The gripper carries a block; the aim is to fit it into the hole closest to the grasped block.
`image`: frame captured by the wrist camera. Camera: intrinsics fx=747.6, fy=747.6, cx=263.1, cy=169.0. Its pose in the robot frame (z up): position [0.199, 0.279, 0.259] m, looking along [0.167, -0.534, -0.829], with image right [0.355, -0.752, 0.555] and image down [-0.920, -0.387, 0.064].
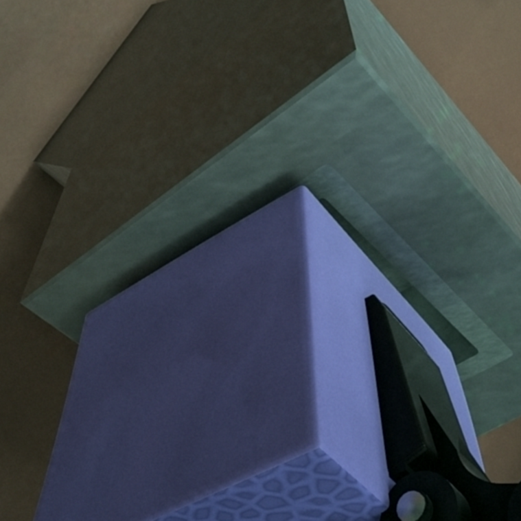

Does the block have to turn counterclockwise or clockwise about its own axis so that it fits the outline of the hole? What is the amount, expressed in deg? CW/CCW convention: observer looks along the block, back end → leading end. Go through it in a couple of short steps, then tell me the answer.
Across its leading end, its midline runs from (172, 384) to (384, 273)
Matched to the hole, that would run from (178, 388) to (379, 268)
So it's rolled about 4° clockwise
So: 4° counterclockwise
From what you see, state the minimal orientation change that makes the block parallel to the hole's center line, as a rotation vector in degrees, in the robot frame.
[0, 1, 0]
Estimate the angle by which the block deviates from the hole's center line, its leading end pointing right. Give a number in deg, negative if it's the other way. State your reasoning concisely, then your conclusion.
Leading end at (272, 332)
30 mm back along its center line: (273, 445)
If it were straight, that would be at (273, 444)
The difference has a component of 0.9 px left
At about 5.08 px/mm, that's 0.9 / 5.08 = 0.2 mm
Its back end leans asin(0.2 / 30) = 0° that way
So: 0
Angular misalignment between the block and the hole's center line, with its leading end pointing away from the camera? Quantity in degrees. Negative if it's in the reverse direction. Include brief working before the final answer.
If it were straight, the block would be seen about 46° from end-on
It's seen about 47° from end-on
Its back end leans 47 - 46 = 1° farther from the camera, so its leading end points closer to the camera
So: -1
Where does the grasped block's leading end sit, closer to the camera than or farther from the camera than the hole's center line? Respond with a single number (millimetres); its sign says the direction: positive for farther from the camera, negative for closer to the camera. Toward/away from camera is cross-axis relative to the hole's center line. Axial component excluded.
-11.2
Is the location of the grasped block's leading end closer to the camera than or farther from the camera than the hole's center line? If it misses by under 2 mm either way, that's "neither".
Closer
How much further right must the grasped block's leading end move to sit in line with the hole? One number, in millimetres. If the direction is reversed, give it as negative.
+7.2
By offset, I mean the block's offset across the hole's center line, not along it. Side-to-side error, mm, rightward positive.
-7.2 mm
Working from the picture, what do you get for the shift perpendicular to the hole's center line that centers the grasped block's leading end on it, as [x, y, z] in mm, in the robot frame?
[-4.6, -12.5, -0.1]
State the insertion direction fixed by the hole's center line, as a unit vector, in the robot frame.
[0.65, -0.23, -0.73]
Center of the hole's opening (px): (303, 342)
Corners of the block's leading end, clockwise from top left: (84, 312), (302, 181), (453, 352), (249, 446)
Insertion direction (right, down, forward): [0.00, -0.55, 0.84]
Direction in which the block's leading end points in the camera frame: [0.00, -0.56, 0.83]
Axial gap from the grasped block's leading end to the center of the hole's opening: 7.3 mm
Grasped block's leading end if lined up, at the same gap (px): (304, 364)
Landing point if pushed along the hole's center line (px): (271, 310)
